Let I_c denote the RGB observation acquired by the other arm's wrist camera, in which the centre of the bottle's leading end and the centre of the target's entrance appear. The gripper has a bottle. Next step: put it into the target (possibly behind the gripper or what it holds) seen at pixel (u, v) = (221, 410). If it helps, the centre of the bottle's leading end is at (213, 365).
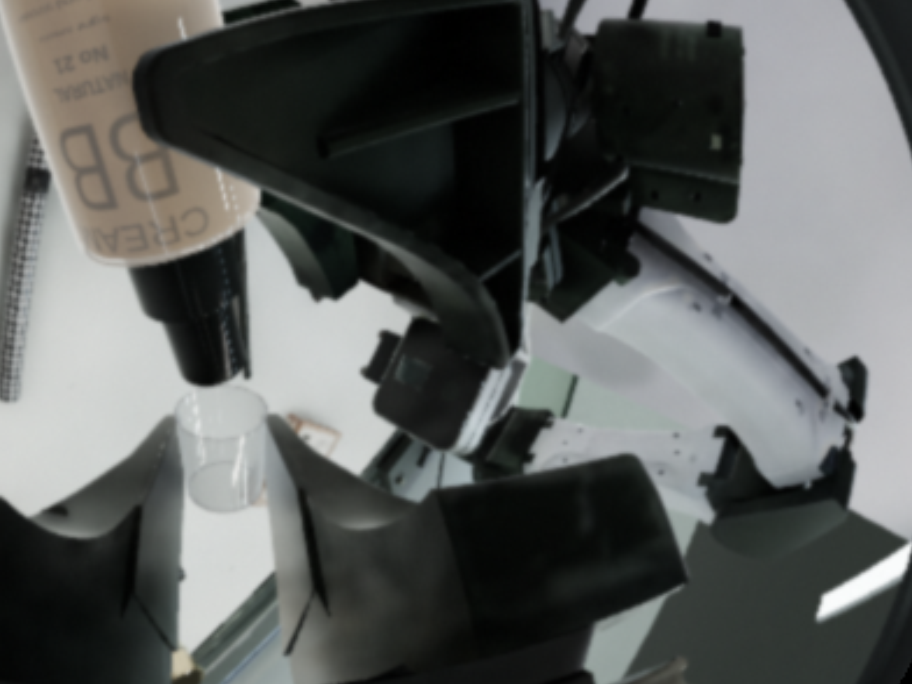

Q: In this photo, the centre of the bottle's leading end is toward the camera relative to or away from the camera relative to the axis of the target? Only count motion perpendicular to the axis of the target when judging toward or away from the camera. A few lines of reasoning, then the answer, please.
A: Leading end at (213, 365), target at (221, 410)
Gap along the axis ≈ 11.0 mm
Pushed straight in, it lands at (215, 403)
Its miss has a component of 6.9 px away from the camera
Scale that way ≈ 2.4 px/mm
Offset = 6.9 / 2.4 = 2.9 mm
Answer: Away
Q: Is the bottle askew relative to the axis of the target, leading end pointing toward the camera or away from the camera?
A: Away
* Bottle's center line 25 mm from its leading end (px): (185, 275)
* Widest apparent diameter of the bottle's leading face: 69 px
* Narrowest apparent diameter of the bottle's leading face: 42 px
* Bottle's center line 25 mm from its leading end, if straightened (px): (208, 265)
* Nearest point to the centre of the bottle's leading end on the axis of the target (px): (219, 371)
